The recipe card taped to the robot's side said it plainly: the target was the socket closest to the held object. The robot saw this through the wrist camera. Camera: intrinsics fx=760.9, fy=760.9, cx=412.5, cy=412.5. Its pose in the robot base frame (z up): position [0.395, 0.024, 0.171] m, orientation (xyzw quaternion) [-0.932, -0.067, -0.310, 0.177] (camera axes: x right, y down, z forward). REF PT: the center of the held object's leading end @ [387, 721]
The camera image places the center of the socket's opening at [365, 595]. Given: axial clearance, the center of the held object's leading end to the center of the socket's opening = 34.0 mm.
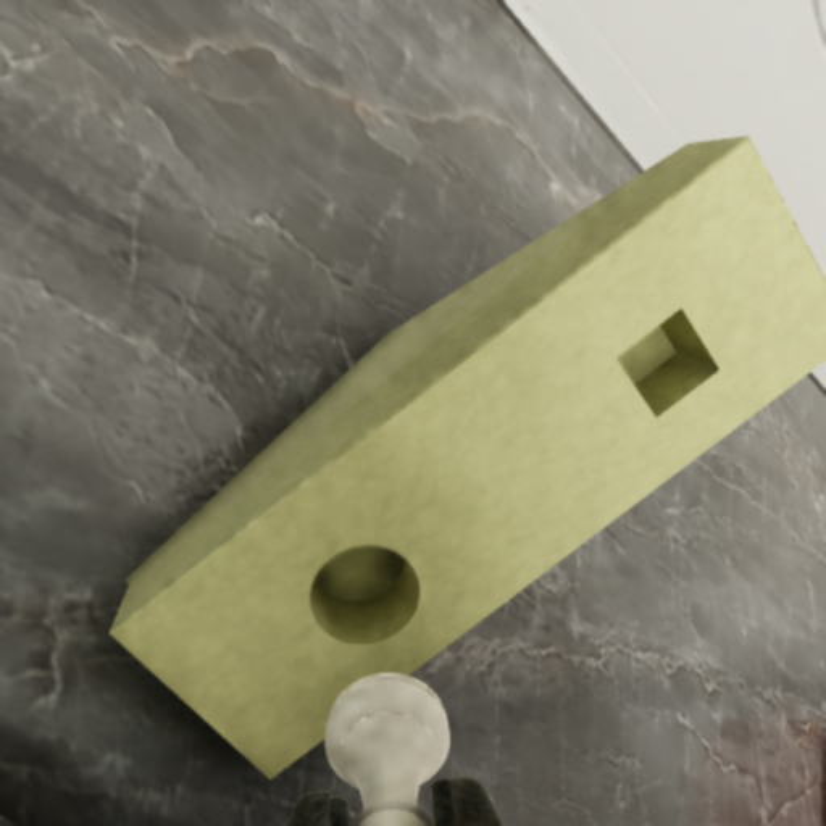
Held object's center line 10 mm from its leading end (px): [388, 769]
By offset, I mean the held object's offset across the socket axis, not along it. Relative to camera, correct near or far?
Near
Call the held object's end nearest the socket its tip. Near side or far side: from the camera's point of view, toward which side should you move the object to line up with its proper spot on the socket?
Near side
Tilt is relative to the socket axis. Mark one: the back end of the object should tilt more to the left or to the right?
right
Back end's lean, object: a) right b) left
b
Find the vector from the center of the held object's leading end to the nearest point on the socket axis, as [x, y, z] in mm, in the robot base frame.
[-0.8, 1.6, 0.9]
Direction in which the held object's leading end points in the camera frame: [-0.06, -0.28, 0.96]
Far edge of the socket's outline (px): [374, 643]
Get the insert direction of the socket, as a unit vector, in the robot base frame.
[0.34, 0.60, -0.72]
